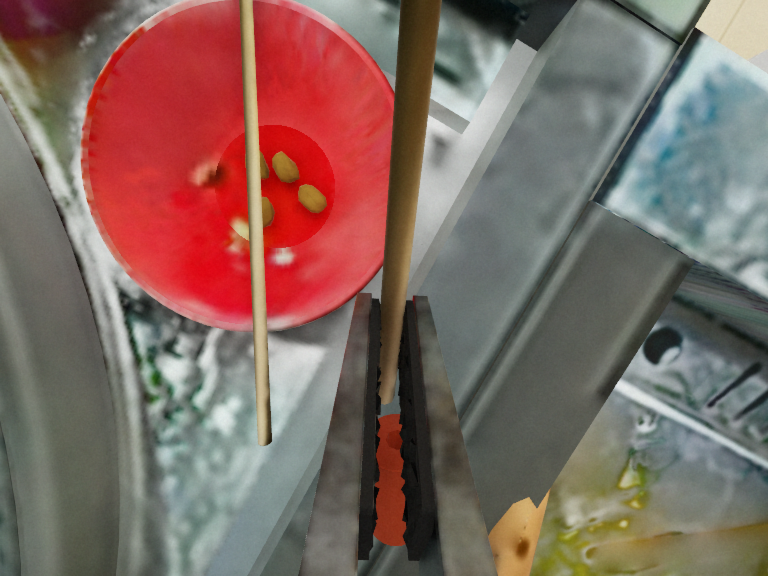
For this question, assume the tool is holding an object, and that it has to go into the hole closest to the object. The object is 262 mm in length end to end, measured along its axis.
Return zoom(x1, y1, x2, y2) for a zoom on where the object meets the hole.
zoom(300, 350, 460, 510)
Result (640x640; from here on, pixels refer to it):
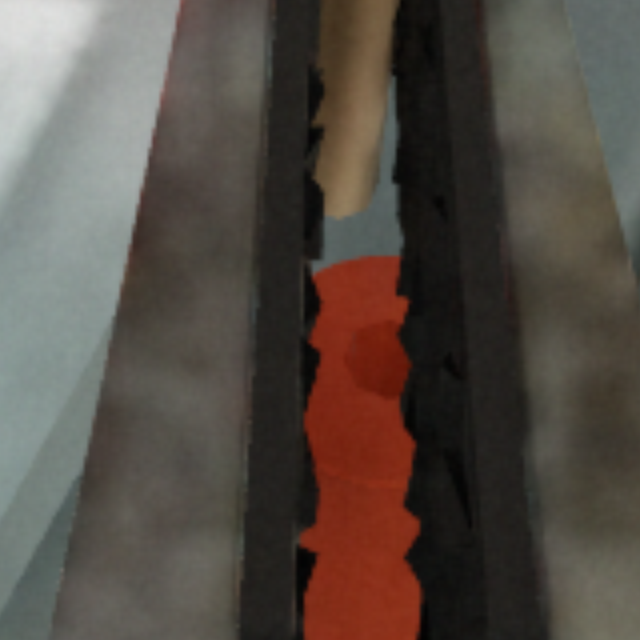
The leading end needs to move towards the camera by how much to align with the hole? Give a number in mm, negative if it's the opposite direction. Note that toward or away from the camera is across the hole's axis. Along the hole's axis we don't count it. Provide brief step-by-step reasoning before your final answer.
Leading end at (337, 191), hole at (389, 358)
Gap along the axis ≈ 11.5 mm
Pushed straight in, it lands at (336, 287)
Its miss has a component of 68.9 px farther from the camera
Scale that way ≈ 9.72 px/mm
Offset = 68.9 / 9.72 = 7.1 mm
=> 7.1
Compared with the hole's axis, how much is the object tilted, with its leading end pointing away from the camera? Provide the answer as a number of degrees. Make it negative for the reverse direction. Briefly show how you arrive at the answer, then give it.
If it were straight, the object would be seen about 45° from end-on
It's seen about 34° from end-on
Its rear end leans 45 - 34 = 11° closer to the camera, so its leading end points farther from the camera
=> 11
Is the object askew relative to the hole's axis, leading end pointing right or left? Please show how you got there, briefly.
Leading end at (337, 191)
20 mm back along its center line: (351, 35)
If it were straight, that would be at (338, 0)
The difference has a component of 14.9 px right
At about 13.06 px/mm, that's 14.9 / 13.06 = 1.1 mm
Its rear end leans asin(1.1 / 20) = 3° that way, so its leading end points left
=> left
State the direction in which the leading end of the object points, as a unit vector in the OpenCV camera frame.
[-0.05, 0.79, 0.61]
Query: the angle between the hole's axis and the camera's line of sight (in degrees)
38°
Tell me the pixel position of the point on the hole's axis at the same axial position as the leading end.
(392, 259)
